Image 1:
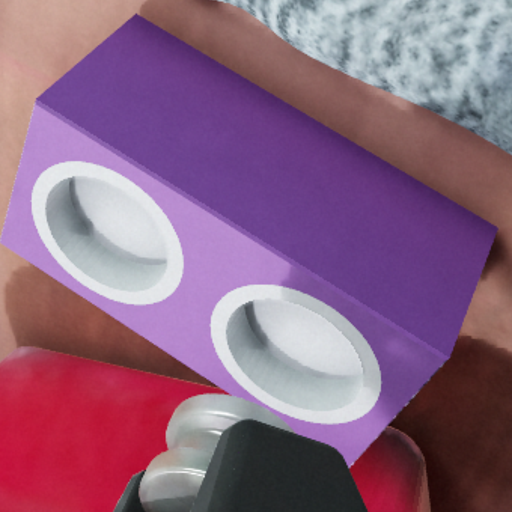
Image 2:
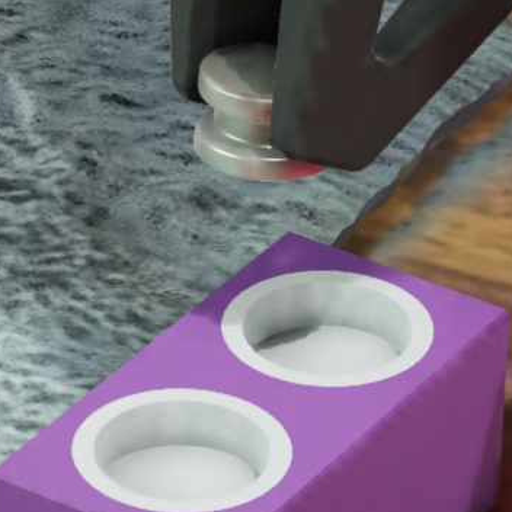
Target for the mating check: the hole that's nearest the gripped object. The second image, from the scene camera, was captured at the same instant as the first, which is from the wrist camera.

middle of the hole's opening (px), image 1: (292, 356)
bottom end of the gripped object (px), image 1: (240, 441)
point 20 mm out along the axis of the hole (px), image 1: (232, 466)
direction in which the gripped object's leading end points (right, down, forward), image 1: [0.36, -0.57, 0.74]
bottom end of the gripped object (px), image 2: (263, 151)
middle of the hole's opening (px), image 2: (327, 327)
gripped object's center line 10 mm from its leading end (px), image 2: (269, 76)
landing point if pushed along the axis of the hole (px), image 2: (259, 308)
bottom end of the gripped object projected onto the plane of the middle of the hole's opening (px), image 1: (309, 316)

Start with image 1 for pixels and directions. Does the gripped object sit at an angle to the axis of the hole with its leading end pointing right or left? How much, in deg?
6° left

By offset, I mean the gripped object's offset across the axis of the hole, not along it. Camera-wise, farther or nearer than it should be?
Nearer

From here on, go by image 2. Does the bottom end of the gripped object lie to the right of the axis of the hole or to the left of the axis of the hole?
left

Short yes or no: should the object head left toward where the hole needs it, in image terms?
No
